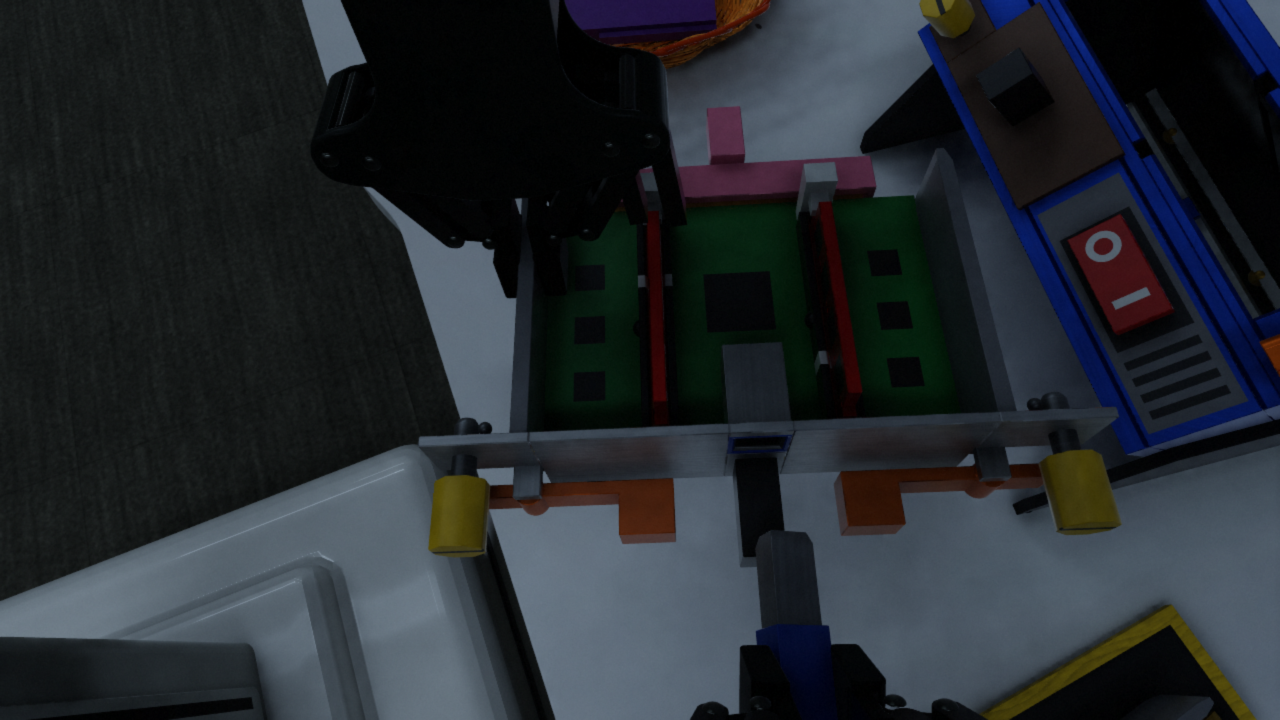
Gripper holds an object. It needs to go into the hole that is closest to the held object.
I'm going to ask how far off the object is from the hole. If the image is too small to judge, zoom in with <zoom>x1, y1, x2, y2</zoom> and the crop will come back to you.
<zoom>510, 280, 950, 720</zoom>
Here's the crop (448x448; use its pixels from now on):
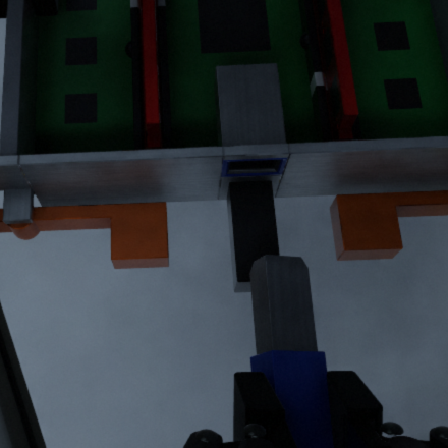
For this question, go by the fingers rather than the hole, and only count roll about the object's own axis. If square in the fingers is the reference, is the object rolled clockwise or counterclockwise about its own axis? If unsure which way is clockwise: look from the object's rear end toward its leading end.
Clockwise
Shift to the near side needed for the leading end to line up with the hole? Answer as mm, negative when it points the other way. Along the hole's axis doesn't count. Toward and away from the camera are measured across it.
-2.0
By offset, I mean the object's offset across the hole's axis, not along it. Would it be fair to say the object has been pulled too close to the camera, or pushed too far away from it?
pulled
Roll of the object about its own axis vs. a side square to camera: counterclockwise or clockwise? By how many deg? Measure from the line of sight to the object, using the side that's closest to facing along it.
Clockwise, 28°
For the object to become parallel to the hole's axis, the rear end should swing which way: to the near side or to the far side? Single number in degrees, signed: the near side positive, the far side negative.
-1
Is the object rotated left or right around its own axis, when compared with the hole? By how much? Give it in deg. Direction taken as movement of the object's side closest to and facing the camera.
Right, 21°
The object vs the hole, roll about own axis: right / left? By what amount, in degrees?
Right, 21°
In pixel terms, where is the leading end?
(277, 258)
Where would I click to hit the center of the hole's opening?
(253, 167)
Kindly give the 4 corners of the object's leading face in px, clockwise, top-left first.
(251, 261), (264, 253), (304, 256), (289, 263)
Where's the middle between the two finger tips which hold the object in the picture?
(293, 407)
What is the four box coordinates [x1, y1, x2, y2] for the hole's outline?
[228, 160, 280, 174]
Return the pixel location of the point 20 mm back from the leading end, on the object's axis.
(285, 341)
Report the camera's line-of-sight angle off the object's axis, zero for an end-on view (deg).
77°
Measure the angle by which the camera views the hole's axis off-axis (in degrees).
71°
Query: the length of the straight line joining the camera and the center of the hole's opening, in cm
21.6 cm
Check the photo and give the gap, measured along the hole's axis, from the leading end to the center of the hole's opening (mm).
25.3 mm
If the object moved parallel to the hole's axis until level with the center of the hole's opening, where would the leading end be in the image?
(268, 164)
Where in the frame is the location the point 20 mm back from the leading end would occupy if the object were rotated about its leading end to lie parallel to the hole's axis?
(285, 341)
